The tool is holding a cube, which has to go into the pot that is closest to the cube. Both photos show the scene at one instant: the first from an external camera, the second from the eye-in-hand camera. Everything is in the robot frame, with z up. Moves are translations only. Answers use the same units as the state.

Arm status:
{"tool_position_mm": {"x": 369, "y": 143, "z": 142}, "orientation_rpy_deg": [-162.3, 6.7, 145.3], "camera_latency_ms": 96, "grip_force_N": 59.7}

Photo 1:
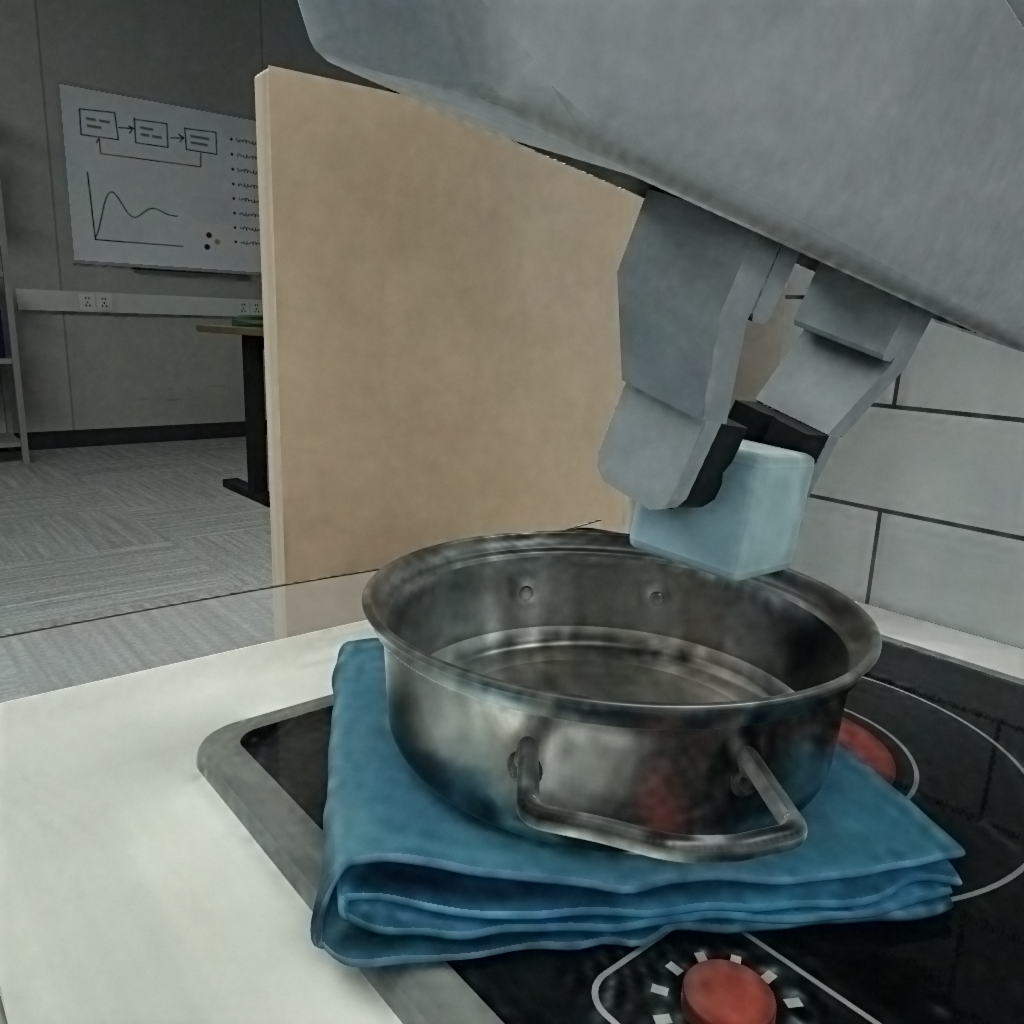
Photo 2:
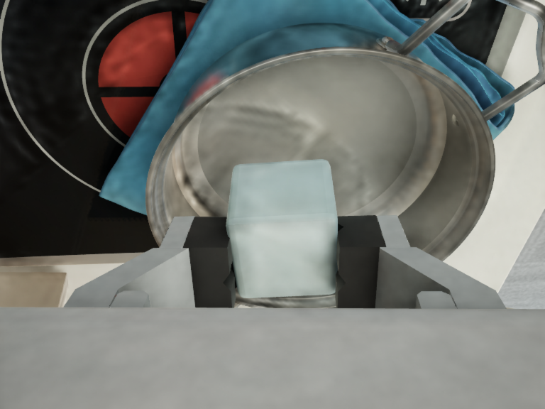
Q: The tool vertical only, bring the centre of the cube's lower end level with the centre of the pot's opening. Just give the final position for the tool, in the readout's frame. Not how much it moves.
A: {"x": 369, "y": 143, "z": 133}
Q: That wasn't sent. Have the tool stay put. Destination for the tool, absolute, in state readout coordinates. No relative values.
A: {"x": 369, "y": 143, "z": 142}
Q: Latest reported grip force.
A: 59.7 N
